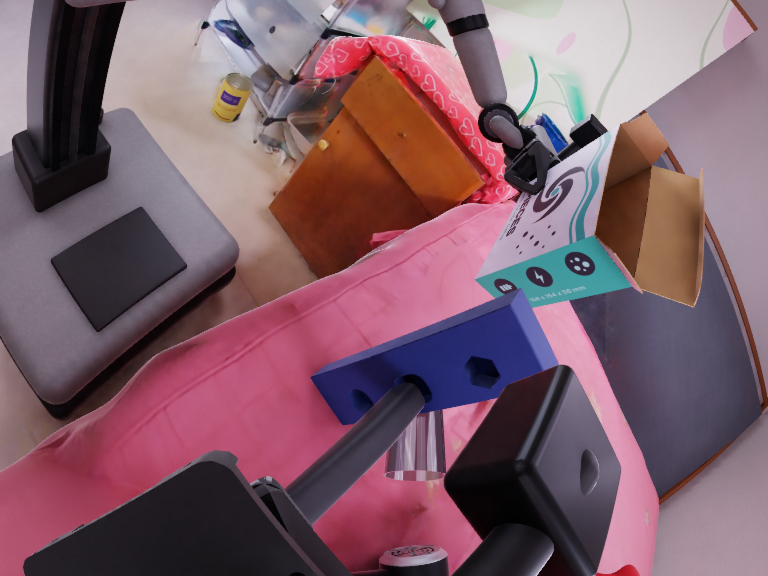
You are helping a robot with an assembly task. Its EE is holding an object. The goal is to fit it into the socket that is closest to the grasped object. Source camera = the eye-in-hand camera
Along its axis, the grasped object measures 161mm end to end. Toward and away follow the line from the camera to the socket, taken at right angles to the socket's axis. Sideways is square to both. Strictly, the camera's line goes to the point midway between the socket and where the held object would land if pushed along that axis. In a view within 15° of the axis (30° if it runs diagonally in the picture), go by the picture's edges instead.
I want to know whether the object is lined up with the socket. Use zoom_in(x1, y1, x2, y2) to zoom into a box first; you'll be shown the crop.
zoom_in(270, 330, 450, 510)
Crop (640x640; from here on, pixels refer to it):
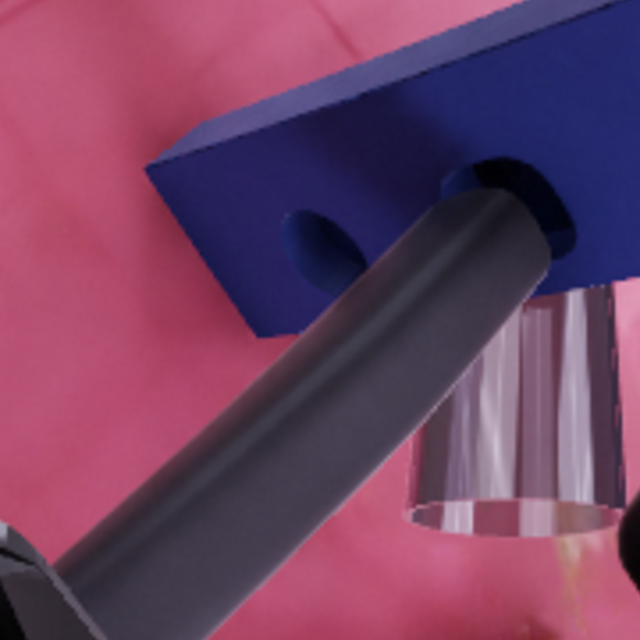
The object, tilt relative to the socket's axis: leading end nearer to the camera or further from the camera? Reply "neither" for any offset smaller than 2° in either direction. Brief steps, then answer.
If it were straight, the object would be seen about 50° from end-on
It's seen about 42° from end-on
Its back end leans 50 - 42 = 8° nearer to the camera, so its leading end points further from the camera
Answer: Further
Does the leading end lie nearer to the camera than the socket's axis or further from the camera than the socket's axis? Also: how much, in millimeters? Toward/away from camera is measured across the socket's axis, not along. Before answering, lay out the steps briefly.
Leading end at (488, 239), socket at (507, 214)
Gap along the axis ≈ 3.6 mm
Pushed straight in, it lands at (498, 228)
Its miss has a component of 16.1 px further from the camera
Scale that way ≈ 3.52 px/mm
Offset = 16.1 / 3.52 = 4.6 mm
Answer: Further, 4.6 mm
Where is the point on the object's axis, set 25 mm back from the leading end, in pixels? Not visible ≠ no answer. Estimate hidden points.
(422, 312)
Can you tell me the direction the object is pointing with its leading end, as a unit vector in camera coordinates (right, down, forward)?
[0.49, -0.28, 0.83]
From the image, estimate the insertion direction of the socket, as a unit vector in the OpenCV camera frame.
[0.55, -0.38, 0.74]
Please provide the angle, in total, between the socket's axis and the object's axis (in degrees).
8°
